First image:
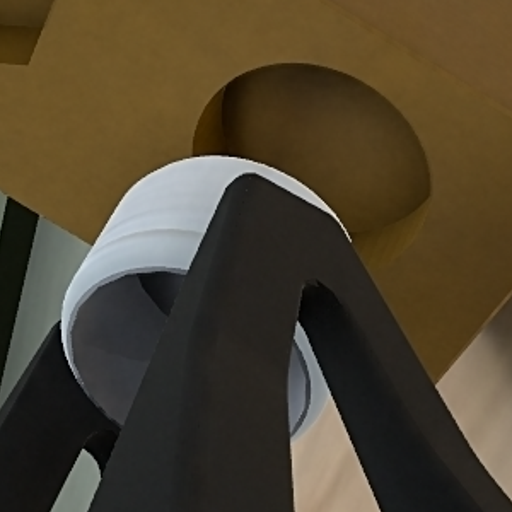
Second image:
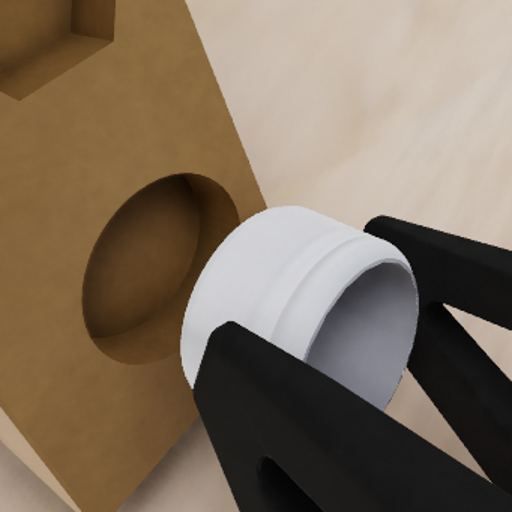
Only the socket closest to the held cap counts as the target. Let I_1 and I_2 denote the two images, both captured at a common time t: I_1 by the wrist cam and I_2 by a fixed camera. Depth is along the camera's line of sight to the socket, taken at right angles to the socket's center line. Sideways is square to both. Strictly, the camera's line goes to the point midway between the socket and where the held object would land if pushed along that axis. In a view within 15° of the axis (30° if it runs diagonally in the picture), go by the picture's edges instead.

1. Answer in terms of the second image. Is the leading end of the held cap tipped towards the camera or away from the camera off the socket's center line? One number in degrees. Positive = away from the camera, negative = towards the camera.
-2
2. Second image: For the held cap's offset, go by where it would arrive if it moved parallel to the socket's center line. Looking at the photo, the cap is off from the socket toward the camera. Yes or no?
Yes
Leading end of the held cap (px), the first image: (238,257)
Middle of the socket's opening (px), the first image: (308,176)
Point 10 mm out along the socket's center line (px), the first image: (288,213)
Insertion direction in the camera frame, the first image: [0.31, -0.55, 0.78]
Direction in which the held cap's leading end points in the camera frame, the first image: [0.26, -0.58, 0.77]
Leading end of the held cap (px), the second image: (255,300)
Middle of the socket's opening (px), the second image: (169,267)
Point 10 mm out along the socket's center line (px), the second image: (205,285)
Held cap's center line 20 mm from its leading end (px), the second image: (353,352)
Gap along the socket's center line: 23.6 mm
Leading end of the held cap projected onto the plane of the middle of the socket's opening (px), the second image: (164,256)
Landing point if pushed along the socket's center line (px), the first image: (291,166)
